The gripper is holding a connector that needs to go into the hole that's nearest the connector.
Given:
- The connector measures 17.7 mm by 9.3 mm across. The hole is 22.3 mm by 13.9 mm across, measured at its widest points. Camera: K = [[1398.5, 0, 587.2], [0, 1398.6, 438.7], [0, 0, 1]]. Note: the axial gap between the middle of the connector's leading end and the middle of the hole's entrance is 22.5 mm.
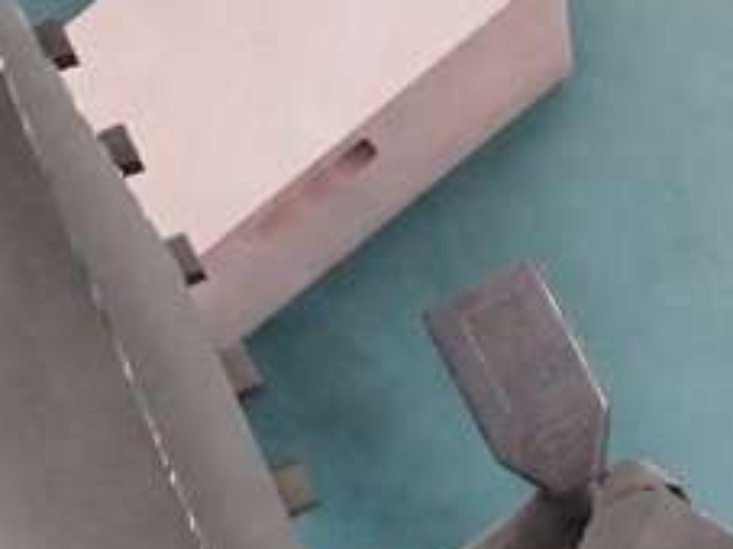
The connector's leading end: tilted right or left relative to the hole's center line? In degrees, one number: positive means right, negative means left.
11
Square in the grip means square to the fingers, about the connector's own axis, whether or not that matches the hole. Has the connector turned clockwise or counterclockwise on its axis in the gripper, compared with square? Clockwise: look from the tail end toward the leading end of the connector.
clockwise
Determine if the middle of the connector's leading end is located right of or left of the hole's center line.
right
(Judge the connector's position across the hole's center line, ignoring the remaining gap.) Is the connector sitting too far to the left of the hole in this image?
No
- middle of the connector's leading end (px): [478, 283]
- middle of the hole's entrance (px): [308, 197]
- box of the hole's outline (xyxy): [230, 135, 382, 254]
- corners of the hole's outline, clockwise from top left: [230, 245], [364, 135], [382, 152], [257, 254]
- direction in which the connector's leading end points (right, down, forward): [-0.46, -0.89, -0.04]
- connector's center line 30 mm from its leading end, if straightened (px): [615, 455]
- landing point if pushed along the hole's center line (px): [374, 153]
